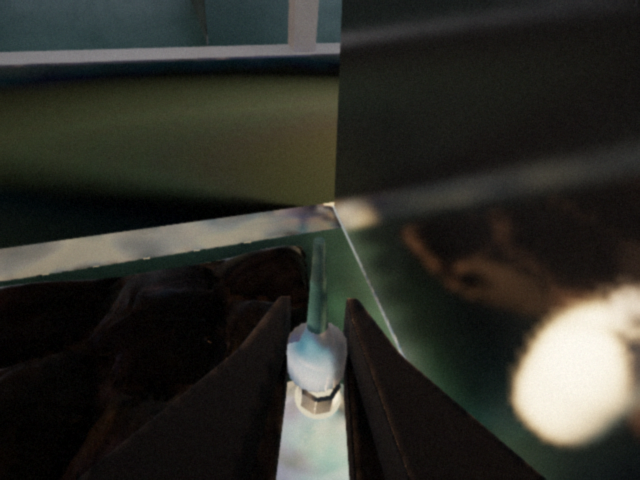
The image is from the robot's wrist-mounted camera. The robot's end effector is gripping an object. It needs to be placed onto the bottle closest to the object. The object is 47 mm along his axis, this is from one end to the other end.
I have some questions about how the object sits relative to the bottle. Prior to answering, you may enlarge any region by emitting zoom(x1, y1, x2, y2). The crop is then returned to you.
zoom(200, 280, 400, 480)
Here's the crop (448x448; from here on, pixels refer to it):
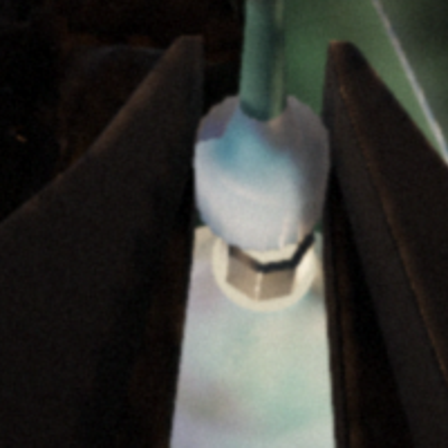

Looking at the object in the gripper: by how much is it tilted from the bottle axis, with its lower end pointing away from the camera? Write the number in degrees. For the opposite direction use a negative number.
1

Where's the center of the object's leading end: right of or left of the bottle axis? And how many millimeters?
Left, 1.7 mm

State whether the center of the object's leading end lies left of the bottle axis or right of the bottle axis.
Left

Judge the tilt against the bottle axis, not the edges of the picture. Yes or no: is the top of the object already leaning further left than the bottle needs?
yes

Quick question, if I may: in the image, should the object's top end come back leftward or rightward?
It should come back 3° rightward.

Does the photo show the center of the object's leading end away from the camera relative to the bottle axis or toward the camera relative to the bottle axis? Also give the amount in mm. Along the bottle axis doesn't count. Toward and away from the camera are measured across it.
Toward, 1.9 mm
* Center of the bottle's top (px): [268, 229]
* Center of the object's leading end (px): [260, 190]
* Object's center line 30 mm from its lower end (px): [264, 32]
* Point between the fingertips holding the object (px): [263, 76]
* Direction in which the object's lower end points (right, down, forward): [-0.02, 0.73, 0.68]
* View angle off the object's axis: 30°
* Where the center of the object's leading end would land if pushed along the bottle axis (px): [253, 241]
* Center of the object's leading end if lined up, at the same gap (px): [276, 179]
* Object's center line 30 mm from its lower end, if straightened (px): [282, 30]
